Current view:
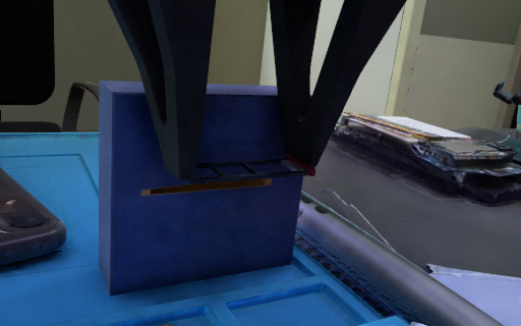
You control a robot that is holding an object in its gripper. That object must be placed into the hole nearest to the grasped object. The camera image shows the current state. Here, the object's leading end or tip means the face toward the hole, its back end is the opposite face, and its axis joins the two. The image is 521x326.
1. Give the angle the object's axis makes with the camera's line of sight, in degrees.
31°
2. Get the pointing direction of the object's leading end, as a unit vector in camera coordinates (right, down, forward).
[-0.46, -0.31, 0.83]
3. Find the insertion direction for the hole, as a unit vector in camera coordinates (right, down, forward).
[-0.46, -0.30, 0.83]
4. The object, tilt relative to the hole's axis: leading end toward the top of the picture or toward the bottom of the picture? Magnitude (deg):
0°
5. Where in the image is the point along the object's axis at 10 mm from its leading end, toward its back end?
[248, 169]
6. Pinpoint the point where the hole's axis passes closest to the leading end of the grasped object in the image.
[223, 196]
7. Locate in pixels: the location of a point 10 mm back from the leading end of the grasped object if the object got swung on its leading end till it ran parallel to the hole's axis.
[248, 169]
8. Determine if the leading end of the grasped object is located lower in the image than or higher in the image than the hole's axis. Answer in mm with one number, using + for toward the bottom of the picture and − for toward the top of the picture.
-11.7
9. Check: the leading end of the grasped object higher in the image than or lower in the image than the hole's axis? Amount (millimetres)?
higher, 11.7 mm
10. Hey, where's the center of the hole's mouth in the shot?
[211, 184]
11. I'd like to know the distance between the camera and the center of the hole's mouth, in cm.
16.5 cm
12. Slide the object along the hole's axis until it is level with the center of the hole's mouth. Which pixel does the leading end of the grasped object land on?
[221, 150]
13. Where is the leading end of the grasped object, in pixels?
[235, 159]
